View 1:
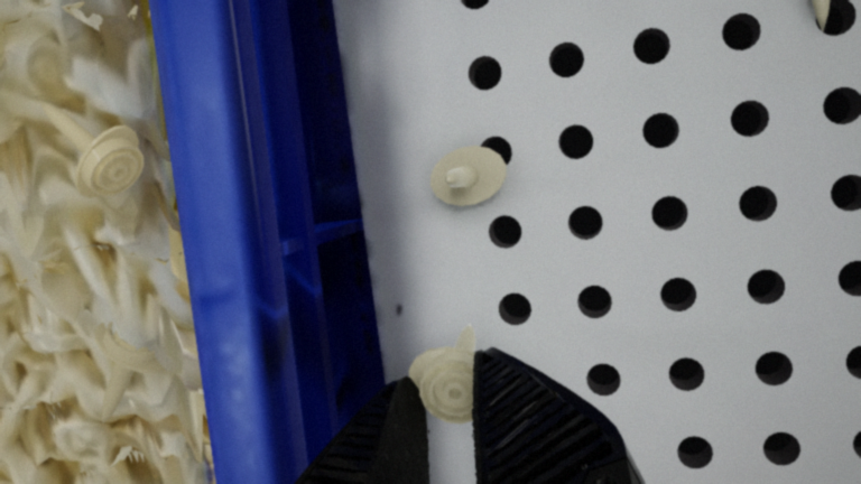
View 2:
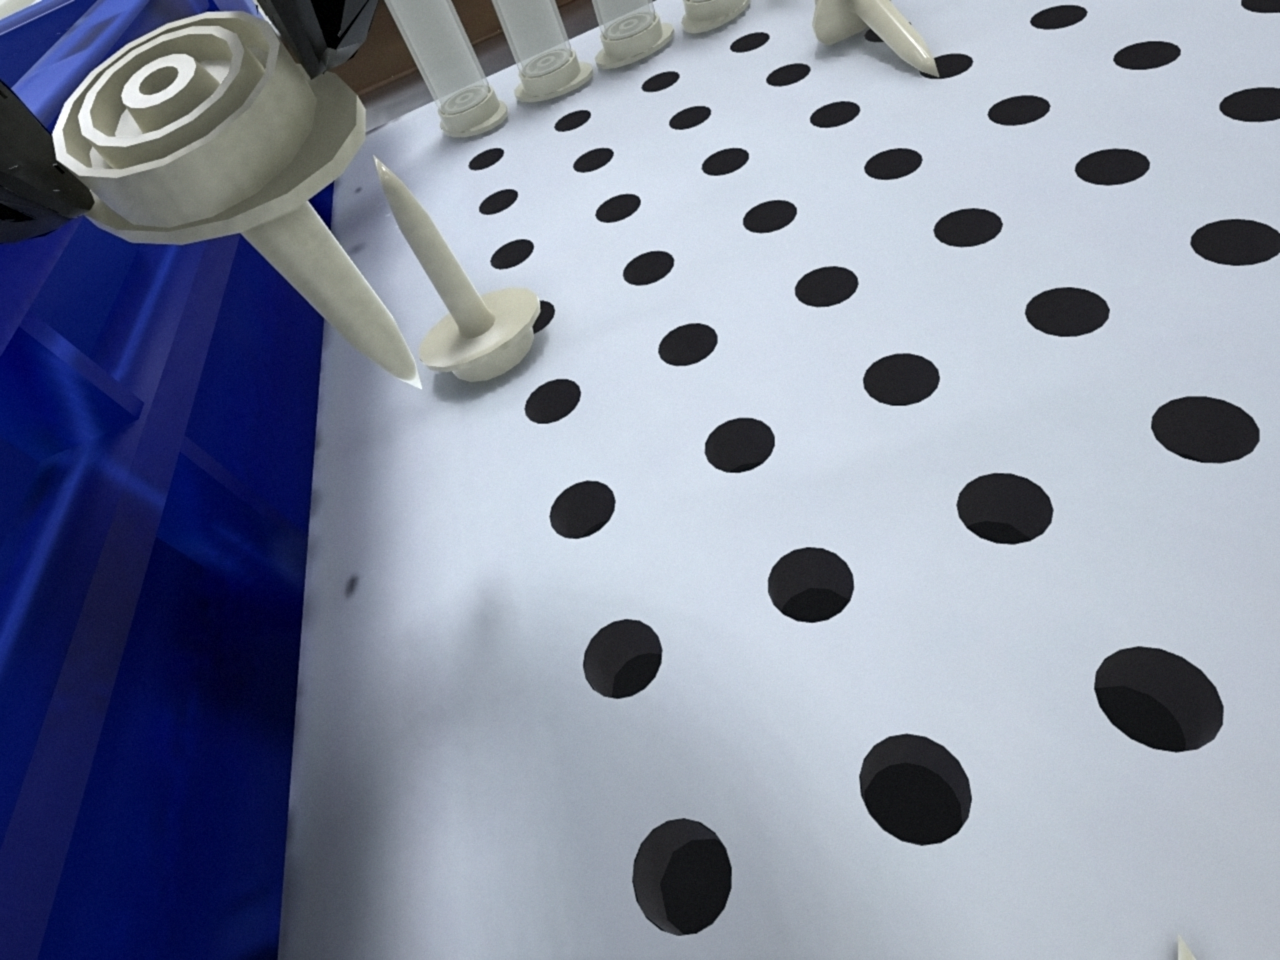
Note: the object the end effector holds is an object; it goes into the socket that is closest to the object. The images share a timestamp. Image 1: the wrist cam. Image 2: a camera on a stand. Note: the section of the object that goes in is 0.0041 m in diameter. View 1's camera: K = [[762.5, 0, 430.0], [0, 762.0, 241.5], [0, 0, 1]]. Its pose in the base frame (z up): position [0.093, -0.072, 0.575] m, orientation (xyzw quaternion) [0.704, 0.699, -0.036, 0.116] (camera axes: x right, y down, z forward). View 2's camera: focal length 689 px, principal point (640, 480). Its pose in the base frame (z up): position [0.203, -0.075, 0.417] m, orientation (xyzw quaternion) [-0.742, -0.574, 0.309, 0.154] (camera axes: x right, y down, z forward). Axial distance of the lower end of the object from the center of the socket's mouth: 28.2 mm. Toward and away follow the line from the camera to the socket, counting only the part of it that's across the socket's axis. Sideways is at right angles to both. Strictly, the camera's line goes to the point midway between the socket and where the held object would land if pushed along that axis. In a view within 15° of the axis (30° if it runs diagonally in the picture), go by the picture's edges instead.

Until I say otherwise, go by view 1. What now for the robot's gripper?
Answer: Swing the object's tail end 4 degrees to the left and 12 degrees toward the top of the picture, pivoting on its leading end. Move the object 9.5 mm to the right. Then guide it straight in.

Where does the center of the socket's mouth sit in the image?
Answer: (514, 309)

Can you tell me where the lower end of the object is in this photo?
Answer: (470, 323)

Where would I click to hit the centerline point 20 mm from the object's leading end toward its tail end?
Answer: (463, 356)

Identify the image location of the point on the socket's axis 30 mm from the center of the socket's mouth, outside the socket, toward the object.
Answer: (503, 330)

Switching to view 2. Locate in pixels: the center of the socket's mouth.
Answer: (582, 508)

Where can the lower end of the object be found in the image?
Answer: (422, 389)

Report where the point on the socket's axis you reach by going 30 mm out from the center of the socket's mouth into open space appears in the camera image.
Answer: (489, 361)

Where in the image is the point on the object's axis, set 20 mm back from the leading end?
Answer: (321, 271)

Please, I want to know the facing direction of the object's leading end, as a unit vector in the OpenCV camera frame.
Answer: [0.18, 0.43, 0.89]

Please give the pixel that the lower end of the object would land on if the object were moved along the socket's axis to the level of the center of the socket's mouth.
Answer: (521, 519)

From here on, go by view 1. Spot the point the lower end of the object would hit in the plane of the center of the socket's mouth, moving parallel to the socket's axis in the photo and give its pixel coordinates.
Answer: (484, 303)
